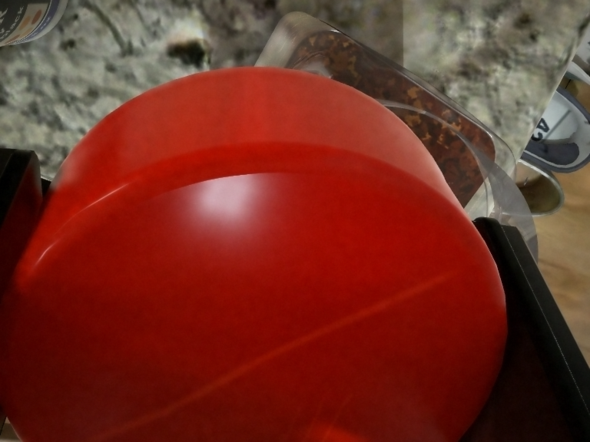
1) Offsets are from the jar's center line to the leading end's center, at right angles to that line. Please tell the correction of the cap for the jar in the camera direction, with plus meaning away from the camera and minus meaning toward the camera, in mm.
+17.5 mm
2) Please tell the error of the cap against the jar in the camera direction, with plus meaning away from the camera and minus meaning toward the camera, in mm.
-17.5 mm
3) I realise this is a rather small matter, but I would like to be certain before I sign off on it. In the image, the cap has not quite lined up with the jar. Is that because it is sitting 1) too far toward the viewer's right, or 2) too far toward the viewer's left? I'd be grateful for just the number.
2
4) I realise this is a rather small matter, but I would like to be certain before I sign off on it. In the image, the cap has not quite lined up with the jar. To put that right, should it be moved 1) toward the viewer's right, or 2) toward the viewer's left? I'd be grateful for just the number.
1
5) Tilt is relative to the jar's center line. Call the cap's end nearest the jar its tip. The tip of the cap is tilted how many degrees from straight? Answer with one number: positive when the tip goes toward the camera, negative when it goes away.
+10°
